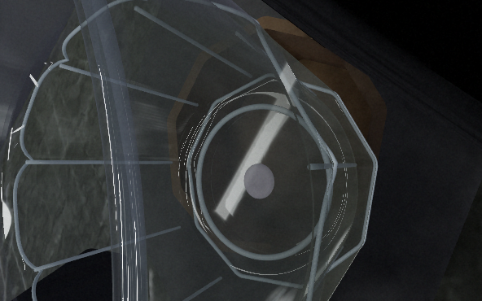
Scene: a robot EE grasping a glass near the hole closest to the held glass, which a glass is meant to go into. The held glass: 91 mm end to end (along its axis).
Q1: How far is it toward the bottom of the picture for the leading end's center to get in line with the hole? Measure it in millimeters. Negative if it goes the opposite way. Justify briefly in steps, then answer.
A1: Leading end at [271, 179], hole at [259, 135]
Gap along the axis ≈ 6.2 mm
Pushed straight in, it lands at [280, 179]
Its miss has a component of 40.8 px toward the bottom of the picture
Scale that way ≈ 3.11 px/mm
Offset = 40.8 / 3.11 = 13.1 mm
=> -13.1
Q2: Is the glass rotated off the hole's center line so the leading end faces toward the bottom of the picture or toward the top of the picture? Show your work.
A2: Leading end at [271, 179]
50 mm back along its center line: [147, 195]
If it were straight, that would be at [152, 176]
The difference has a component of 20.1 px toward the bottom of the picture
At about 5.37 px/mm, that's 20.1 / 5.37 = 3.7 mm
Its rear end leans asin(3.7 / 50) = 4° that way, so its leading end points toward the top of the picture
=> Up
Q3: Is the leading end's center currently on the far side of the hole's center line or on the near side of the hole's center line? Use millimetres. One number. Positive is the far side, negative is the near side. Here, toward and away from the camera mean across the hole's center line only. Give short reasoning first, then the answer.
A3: Leading end at [271, 179], hole at [259, 135]
Gap along the axis ≈ 6.2 mm
Pushed straight in, it lands at [280, 179]
Its miss has a component of 26.2 px to the near side
Scale that way ≈ 2.78 px/mm
Offset = 26.2 / 2.78 = 9.4 mm
=> -9.4
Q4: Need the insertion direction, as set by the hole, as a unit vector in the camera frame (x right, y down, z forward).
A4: [0.47, 0.11, 0.88]
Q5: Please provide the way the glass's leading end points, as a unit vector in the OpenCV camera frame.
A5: [0.49, 0.03, 0.87]
